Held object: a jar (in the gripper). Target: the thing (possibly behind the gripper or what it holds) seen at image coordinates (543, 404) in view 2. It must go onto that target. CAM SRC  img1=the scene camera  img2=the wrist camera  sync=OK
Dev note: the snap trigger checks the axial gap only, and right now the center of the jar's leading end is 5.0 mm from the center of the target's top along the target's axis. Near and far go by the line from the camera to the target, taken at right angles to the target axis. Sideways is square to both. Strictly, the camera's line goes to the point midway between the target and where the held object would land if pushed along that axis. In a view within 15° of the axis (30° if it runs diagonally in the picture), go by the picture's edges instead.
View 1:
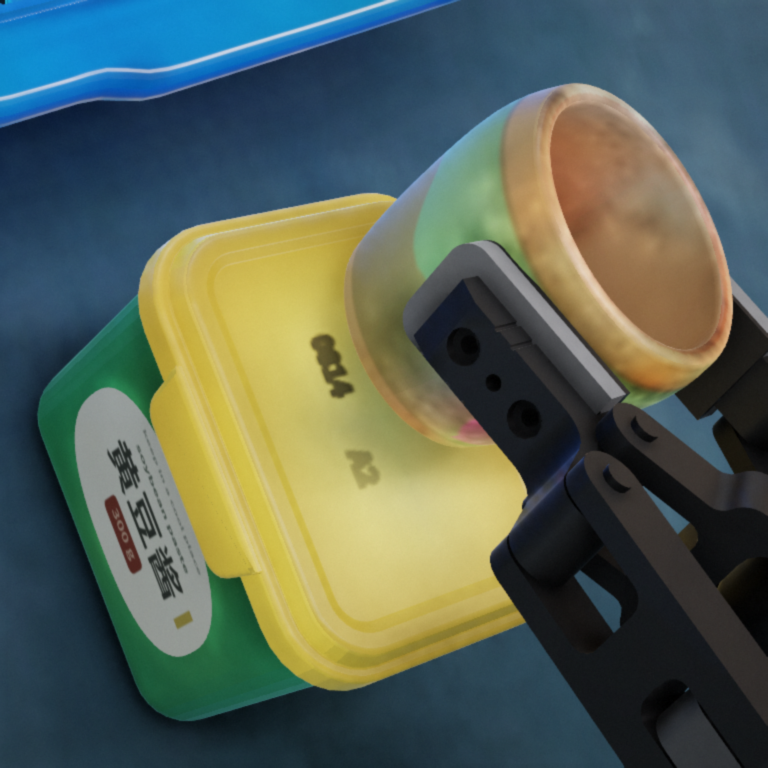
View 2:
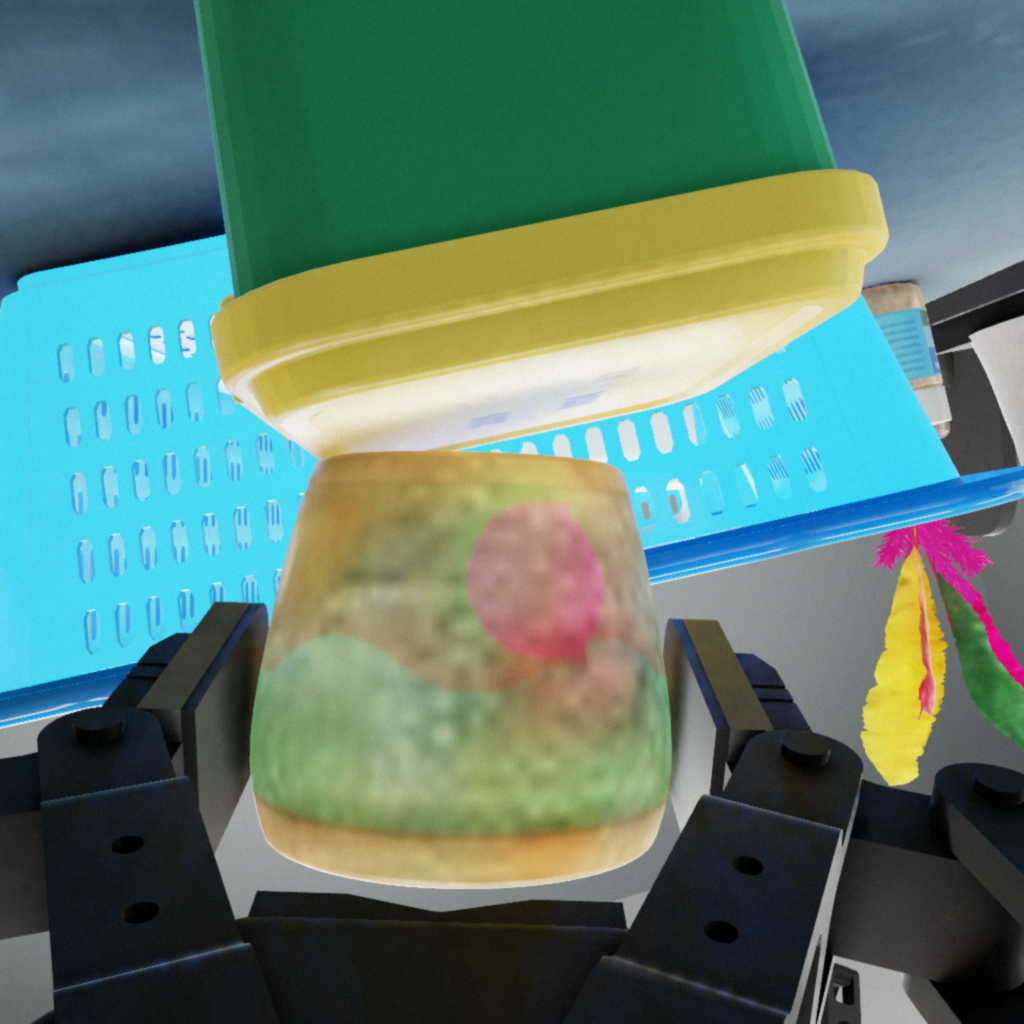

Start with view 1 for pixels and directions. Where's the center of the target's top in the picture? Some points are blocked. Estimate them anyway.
[385, 415]

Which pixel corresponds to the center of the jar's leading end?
[421, 341]

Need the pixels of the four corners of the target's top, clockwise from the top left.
[164, 240], [428, 189], [590, 576], [335, 674]

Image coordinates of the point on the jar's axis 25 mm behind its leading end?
[521, 287]

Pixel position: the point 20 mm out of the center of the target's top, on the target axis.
[447, 378]

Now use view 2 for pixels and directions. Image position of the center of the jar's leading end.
[469, 464]

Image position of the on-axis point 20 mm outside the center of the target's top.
[575, 547]

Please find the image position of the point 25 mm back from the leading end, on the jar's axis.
[465, 635]

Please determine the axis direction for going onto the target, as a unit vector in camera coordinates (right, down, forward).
[-0.22, -0.98, 0.02]

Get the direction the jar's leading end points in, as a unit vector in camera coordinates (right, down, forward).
[0.02, -1.00, 0.04]

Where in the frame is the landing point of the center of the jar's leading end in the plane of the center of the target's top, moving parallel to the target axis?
[462, 430]

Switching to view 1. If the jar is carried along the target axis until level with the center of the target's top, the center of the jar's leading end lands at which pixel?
[406, 350]

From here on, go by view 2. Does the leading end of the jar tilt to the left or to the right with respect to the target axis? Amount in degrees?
14 degrees right

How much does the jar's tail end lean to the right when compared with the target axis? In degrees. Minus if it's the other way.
-14

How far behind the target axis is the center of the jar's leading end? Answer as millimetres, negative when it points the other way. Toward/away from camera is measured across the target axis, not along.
10.1

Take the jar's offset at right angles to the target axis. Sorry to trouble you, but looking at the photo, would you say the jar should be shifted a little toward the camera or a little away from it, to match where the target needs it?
toward

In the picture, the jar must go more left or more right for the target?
More right

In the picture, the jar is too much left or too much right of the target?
Too much left

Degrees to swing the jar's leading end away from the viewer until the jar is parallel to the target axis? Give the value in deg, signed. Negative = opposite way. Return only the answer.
-1

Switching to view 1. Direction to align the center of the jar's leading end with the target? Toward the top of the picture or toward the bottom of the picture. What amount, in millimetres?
8.5 mm down

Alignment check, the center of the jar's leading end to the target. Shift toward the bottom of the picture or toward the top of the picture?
down
